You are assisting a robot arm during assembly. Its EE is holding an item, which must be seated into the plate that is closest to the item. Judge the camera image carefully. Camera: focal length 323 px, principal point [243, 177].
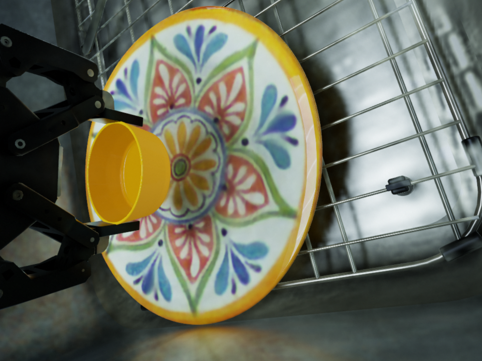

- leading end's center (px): [145, 174]
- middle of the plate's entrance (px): [169, 160]
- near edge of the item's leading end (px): [171, 176]
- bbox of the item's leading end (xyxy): [123, 133, 172, 214]
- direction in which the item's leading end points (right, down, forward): [0.62, 0.03, 0.78]
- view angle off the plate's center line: 46 degrees
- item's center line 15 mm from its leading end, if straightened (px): [129, 173]
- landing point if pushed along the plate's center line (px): [172, 175]

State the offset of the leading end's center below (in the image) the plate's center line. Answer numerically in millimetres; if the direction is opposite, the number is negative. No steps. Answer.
13.0

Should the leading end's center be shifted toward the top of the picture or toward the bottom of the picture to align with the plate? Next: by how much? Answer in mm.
up, 13.0 mm

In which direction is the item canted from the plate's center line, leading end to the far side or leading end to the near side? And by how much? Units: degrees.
near side, 5 degrees

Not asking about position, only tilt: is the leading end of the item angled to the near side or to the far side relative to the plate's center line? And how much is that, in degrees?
near side, 5 degrees

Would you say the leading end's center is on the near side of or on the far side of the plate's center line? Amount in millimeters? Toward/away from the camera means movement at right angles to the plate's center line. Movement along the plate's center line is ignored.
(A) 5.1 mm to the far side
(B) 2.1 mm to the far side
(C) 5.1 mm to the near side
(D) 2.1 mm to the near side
C

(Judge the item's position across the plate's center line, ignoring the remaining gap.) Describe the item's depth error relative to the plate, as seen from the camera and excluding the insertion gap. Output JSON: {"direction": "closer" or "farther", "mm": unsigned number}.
{"direction": "closer", "mm": 5.1}

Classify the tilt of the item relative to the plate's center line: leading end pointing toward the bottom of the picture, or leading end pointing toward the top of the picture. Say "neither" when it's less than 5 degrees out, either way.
neither
